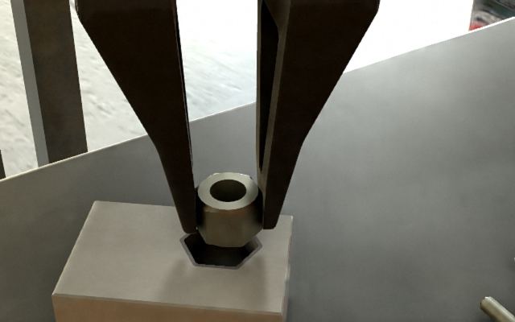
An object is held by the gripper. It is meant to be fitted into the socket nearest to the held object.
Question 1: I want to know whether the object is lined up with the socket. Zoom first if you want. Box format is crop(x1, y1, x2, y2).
crop(160, 160, 310, 310)
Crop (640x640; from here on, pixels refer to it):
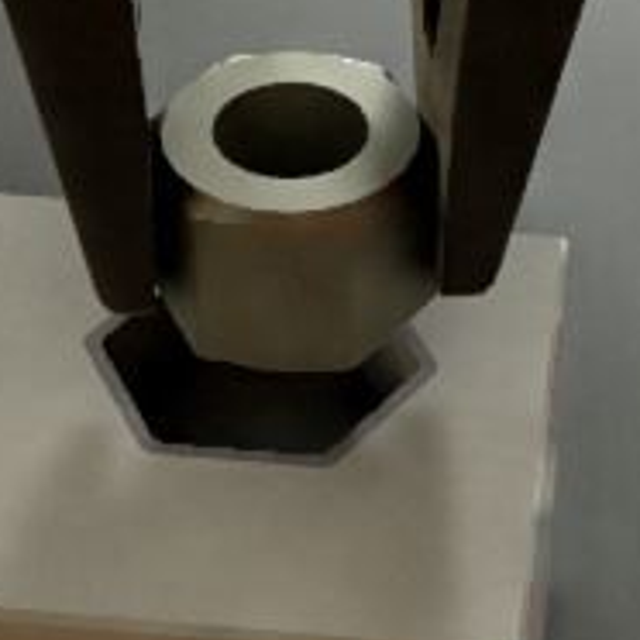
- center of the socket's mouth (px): (260, 354)
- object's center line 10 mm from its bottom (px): (291, 169)
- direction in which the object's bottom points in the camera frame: [-0.01, 0.81, 0.58]
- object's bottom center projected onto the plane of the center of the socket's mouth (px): (293, 340)
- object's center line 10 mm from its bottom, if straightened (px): (292, 166)
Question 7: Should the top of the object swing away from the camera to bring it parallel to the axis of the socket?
yes
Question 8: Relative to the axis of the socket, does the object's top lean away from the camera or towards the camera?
towards
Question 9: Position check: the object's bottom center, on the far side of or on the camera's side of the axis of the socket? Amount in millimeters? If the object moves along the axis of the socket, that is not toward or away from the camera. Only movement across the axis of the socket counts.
far side, 1.4 mm
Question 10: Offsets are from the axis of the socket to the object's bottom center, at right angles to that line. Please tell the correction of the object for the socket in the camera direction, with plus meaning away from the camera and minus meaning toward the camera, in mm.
-1.4 mm
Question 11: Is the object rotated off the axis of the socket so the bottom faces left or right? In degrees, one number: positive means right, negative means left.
1
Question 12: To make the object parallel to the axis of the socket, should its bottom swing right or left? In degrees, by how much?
left, 1°
